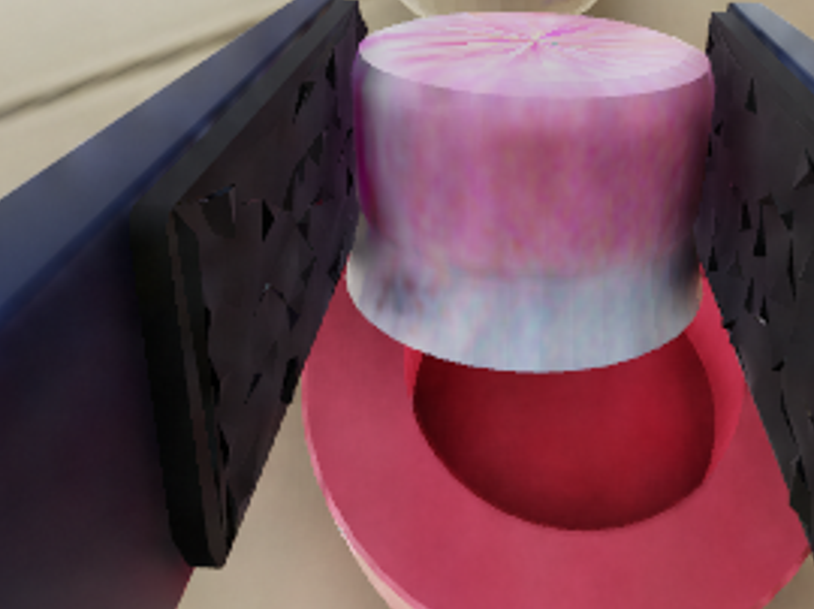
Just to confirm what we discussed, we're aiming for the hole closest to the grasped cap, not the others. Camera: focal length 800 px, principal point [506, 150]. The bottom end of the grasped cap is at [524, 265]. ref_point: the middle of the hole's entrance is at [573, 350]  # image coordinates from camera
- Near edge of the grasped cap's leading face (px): [494, 369]
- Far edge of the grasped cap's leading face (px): [544, 196]
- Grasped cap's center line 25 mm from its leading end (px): [535, 43]
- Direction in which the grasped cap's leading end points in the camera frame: [-0.04, 0.94, 0.35]
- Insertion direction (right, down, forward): [-0.02, 0.63, 0.78]
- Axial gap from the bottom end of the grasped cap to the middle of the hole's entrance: 15.4 mm
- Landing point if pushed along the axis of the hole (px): [519, 329]
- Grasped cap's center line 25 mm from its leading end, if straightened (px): [535, 115]
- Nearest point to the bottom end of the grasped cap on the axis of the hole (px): [585, 288]
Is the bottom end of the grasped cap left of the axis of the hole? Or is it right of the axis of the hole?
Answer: Left
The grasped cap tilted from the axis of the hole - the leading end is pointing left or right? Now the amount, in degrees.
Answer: Right, 4 degrees
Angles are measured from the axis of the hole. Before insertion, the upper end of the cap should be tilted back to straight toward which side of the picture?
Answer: Right
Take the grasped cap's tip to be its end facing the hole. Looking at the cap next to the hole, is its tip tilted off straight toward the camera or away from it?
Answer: Its tip is tilted off toward the camera.
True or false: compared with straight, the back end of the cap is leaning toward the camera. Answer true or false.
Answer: false
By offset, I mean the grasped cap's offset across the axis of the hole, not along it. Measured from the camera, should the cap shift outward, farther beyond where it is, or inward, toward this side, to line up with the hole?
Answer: Inward
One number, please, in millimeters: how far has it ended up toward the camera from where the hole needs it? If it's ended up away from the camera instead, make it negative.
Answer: -1.7 mm
